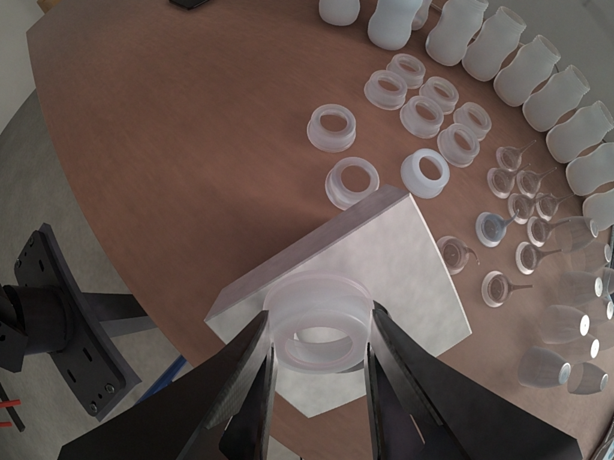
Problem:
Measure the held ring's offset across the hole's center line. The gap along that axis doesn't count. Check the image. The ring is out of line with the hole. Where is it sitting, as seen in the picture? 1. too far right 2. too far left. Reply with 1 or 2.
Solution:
2
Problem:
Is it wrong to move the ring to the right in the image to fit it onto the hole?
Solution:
No
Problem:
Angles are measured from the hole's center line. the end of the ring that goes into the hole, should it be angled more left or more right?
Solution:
left
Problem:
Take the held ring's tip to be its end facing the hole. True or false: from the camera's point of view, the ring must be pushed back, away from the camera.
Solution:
True
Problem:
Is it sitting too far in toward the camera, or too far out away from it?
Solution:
Too far in toward the camera
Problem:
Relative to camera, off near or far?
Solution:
Near
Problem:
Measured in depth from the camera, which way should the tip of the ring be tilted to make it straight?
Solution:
Away from the camera
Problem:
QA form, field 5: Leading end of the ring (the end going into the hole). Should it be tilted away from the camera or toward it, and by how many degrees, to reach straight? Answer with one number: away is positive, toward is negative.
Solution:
13°
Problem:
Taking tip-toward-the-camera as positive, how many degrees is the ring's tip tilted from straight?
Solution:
13 degrees
